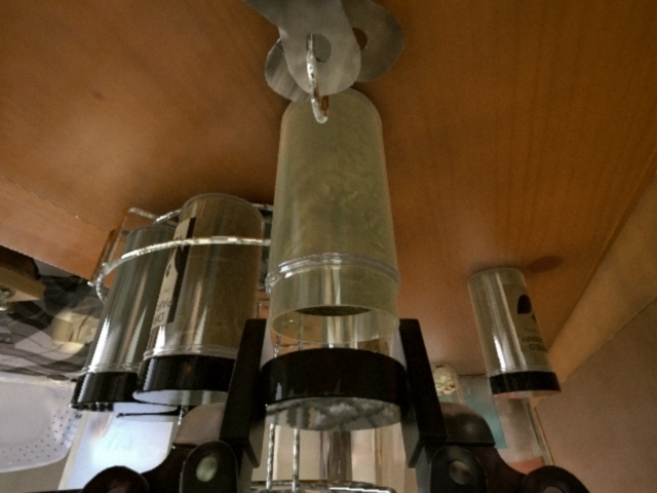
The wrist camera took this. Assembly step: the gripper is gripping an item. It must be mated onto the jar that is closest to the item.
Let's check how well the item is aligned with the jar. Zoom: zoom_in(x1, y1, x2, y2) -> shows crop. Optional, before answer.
zoom_in(240, 220, 460, 440)
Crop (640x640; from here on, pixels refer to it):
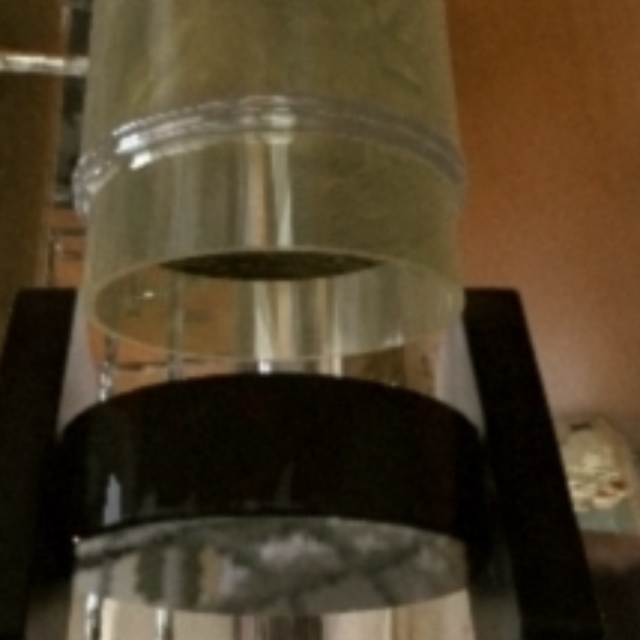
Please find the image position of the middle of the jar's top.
(272, 312)
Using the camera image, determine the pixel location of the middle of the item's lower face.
(270, 450)
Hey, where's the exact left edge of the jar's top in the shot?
(81, 314)
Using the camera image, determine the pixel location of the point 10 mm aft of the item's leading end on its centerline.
(270, 550)
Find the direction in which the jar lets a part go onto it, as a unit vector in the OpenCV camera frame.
[-0.01, -0.87, 0.50]
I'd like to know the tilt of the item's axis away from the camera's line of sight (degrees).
72°
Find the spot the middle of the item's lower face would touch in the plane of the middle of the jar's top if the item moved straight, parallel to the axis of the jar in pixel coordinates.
(269, 338)
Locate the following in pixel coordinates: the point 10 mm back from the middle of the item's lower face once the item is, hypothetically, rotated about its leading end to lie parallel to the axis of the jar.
(271, 552)
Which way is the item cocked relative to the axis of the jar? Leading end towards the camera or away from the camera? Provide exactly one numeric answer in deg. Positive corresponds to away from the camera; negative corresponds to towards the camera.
8
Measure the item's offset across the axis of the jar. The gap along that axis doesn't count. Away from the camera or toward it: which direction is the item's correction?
Toward the camera.
